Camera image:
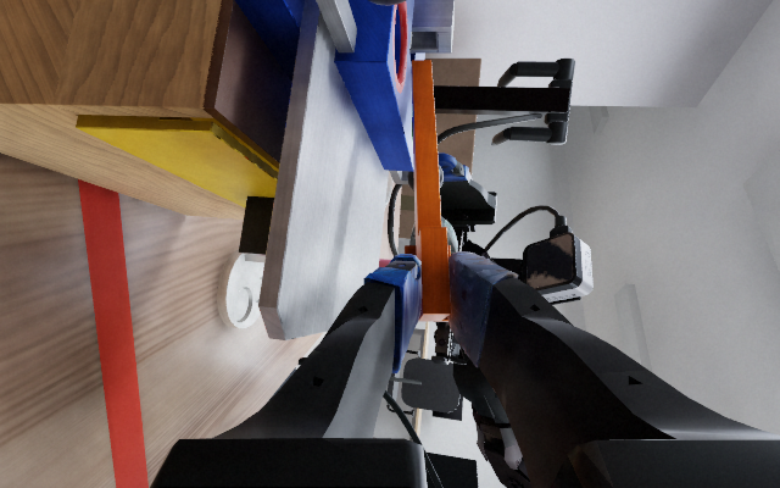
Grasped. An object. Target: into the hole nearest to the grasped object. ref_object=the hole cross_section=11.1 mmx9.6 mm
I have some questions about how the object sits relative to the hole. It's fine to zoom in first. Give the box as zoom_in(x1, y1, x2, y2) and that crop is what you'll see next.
zoom_in(350, 0, 500, 150)
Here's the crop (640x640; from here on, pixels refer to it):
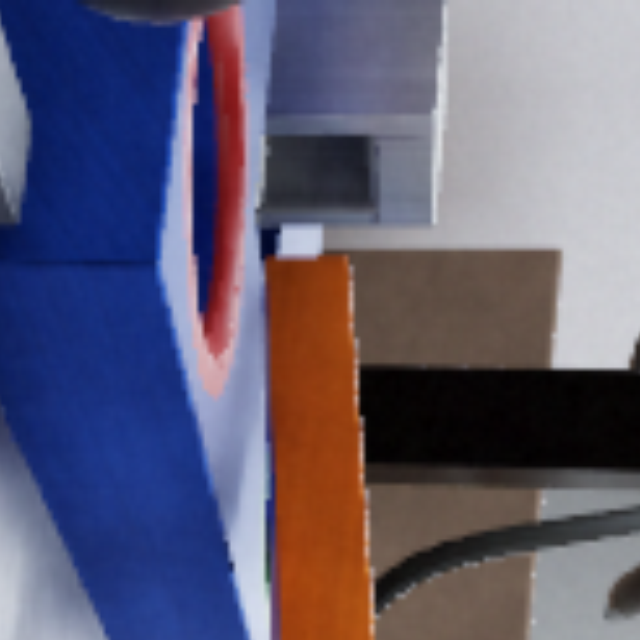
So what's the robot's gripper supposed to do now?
Tilt the object's tail end 6 degrees left and 9 degrees farther from the camera, pivoting on its leading end. Roll it 8 degrees counterclockwise, as seen from its tail end. Shift the object 2 mm farther from the camera. Then slide it straight in.
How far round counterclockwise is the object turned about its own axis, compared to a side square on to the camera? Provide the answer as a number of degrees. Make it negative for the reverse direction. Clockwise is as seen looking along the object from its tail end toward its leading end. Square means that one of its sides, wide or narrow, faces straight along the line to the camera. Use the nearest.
-6
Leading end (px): [304, 273]
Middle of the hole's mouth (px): [312, 173]
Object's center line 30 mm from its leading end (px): [314, 541]
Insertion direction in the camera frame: [0.10, -0.98, 0.14]
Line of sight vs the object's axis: 47 degrees
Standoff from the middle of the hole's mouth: 12 mm
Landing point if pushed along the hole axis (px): [315, 161]
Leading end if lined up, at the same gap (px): [301, 283]
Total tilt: 11 degrees
